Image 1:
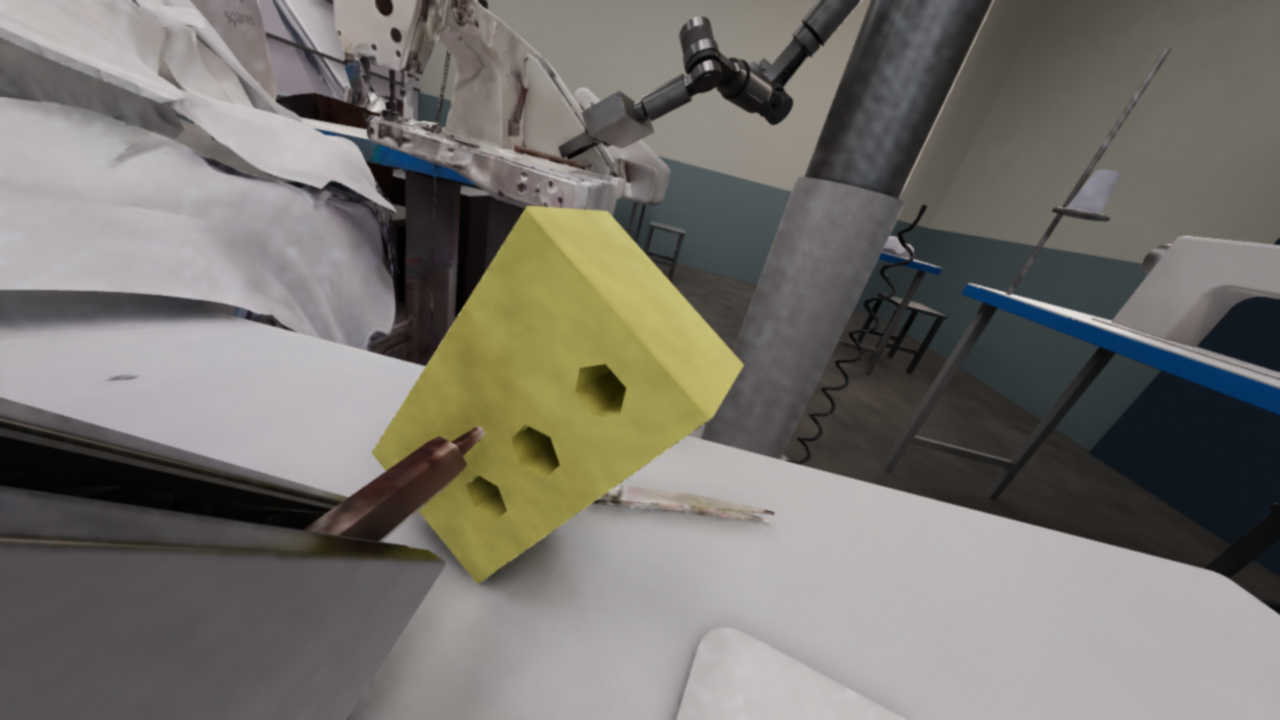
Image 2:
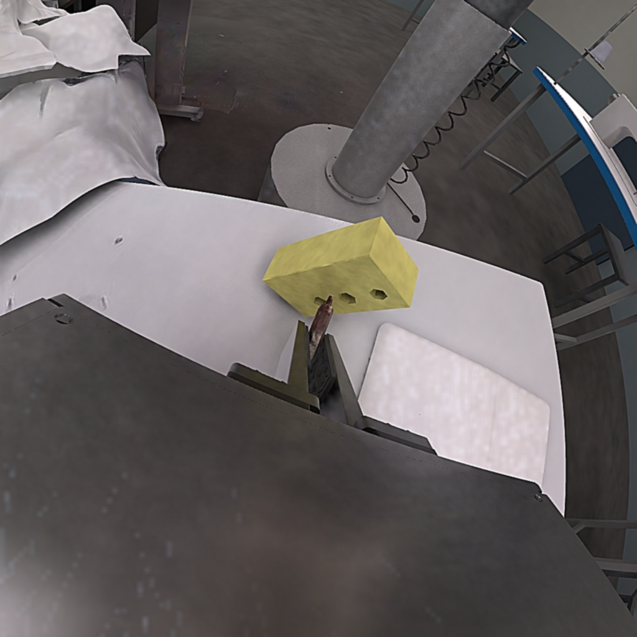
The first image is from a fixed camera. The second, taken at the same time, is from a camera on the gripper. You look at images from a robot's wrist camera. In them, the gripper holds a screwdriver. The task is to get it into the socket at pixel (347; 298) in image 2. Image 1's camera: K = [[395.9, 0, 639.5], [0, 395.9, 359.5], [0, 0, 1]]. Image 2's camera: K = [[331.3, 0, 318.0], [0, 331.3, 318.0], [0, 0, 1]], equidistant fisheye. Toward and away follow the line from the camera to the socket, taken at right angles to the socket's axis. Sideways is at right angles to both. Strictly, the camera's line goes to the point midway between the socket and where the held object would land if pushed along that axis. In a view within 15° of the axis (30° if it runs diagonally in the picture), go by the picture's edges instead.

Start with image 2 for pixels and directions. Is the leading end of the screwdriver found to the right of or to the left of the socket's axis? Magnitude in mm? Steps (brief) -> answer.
Leading end at (331, 295), socket at (347, 298)
Gap along the axis ≈ 4.4 mm
Pushed straight in, it lands at (334, 289)
Its miss has a component of 15.3 px to the left
Scale that way ≈ 1.8 px/mm
Offset = 15.3 / 1.8 = 8.5 mm
So: left, 8.5 mm
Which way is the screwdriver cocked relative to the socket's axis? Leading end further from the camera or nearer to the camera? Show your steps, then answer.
Leading end at (331, 295)
30 mm back along its center line: (311, 346)
If it were straight, that would be at (313, 344)
The difference has a component of 3.2 px further from the camera
At about 0.68 px/mm, that's 3.2 / 0.68 = 4.7 mm
Its rear end leans asin(4.7 / 30) = 9° that way, so its leading end points nearer to the camera
So: nearer
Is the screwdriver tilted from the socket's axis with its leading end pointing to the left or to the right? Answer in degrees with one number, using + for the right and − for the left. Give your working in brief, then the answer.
Leading end at (331, 295)
30 mm back along its center line: (311, 346)
If it were straight, that would be at (313, 344)
The difference has a component of 1.4 px to the left
At about 1.95 px/mm, that's 1.4 / 1.95 = 0.7 mm
Its rear end leans asin(0.7 / 30) = 1° that way, so its leading end points to the right
So: 1
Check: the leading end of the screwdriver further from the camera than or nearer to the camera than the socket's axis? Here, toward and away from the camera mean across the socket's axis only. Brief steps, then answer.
Image 2: leading end at (331, 295), socket at (347, 298)
Image 1: leading end at (480, 431), socket at (535, 452)
Let g be the gap along the axis, d the offset away from image 2's camera, and s the offset to the right in image 2
s ≈ -8.5 mm
In image 2 it looks 1.4 mm out along the axis: 0.87 g + 0.5 d + 0.01 s = 1.4
In image 1 it looks -9.2 mm across the axis (down is positive): 0.73 d + 0.68 s = -9.2
Solving: g = 4.4 mm, d = -4.7 mm
So: nearer
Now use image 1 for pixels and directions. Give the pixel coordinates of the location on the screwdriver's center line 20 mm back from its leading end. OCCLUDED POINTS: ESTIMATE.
(377, 510)
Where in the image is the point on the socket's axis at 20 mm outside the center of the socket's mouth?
(447, 519)
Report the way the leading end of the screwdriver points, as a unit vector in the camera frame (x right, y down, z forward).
[0.43, -0.43, 0.79]
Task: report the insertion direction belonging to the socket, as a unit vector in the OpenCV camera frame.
[0.41, -0.29, 0.87]
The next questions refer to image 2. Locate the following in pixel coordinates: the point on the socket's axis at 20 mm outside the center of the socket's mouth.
(336, 329)
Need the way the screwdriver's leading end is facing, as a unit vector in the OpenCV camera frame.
[0.36, -0.89, 0.28]
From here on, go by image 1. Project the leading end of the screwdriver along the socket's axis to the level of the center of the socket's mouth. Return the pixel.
(497, 421)
